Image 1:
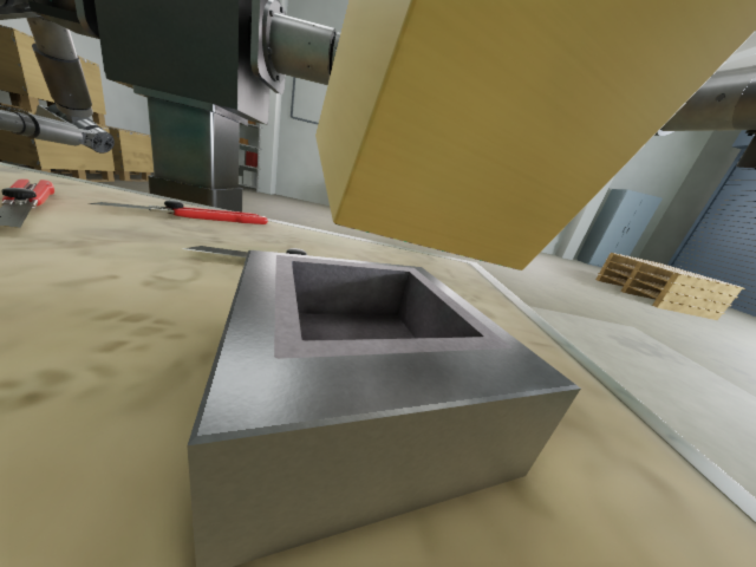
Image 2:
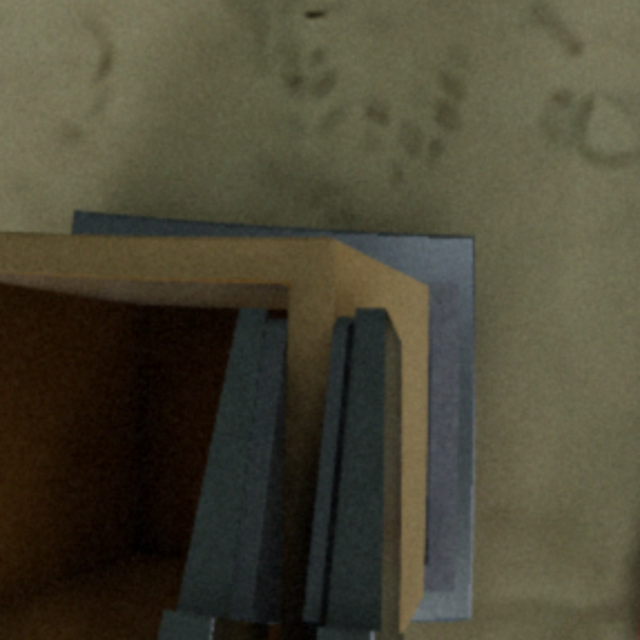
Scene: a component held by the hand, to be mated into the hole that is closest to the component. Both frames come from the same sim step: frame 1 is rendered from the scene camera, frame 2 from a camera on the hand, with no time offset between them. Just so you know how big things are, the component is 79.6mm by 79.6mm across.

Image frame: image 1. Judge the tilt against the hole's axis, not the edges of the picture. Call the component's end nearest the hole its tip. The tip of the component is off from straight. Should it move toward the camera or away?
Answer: toward
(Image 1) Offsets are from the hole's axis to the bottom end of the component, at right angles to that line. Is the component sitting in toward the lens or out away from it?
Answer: in
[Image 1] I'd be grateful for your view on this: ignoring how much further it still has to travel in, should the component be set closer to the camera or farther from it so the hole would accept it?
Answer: farther
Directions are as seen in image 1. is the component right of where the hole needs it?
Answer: yes
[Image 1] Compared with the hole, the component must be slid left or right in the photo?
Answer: Left
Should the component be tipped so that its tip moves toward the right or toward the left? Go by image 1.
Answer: Its tip should move toward the right.
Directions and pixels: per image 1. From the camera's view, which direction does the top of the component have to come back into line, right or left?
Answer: Left
